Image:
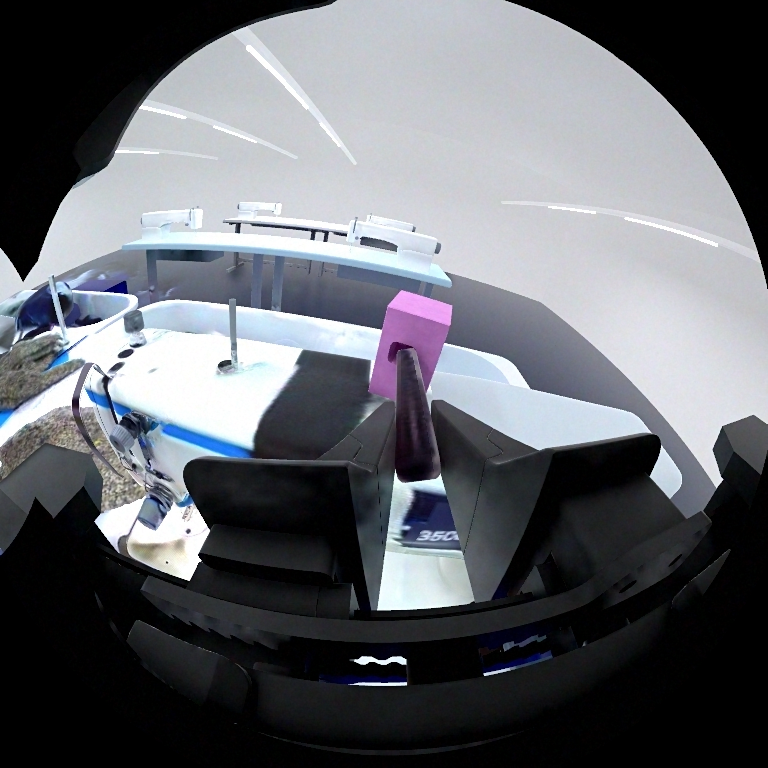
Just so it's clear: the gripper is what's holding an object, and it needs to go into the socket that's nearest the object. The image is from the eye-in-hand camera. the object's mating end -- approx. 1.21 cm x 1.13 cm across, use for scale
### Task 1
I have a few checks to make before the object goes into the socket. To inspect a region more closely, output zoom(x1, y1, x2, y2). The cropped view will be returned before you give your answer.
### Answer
zoom(350, 300, 450, 400)
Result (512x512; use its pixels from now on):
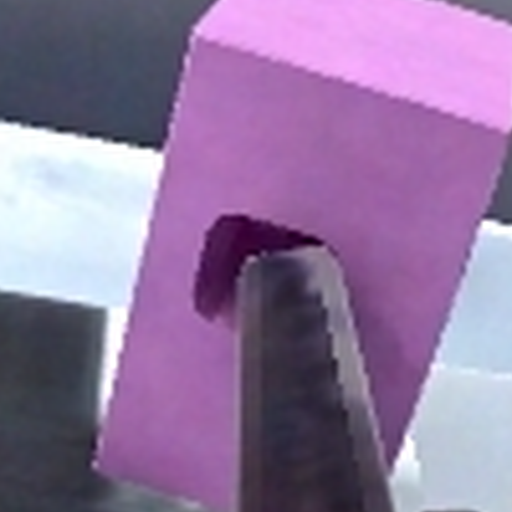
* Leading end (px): (292, 288)
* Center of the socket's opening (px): (264, 281)
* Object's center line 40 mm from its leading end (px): (312, 482)
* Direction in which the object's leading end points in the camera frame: [0.03, -0.51, 0.86]
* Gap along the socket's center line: 2.9 mm
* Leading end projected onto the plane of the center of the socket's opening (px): (297, 277)

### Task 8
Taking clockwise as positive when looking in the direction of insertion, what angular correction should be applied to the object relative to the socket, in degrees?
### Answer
23°

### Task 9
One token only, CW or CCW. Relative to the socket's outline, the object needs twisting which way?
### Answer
CW

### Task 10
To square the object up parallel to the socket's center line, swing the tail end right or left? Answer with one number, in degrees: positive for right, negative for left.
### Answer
-11

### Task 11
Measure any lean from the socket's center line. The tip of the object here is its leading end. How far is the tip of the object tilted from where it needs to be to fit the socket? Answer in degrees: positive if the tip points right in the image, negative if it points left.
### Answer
-11°

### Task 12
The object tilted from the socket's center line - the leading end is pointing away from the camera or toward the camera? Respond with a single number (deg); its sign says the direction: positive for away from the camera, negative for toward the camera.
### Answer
+5

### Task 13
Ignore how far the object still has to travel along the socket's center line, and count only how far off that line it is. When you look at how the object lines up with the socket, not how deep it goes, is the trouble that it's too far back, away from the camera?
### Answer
No
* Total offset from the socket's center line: 3.9 mm
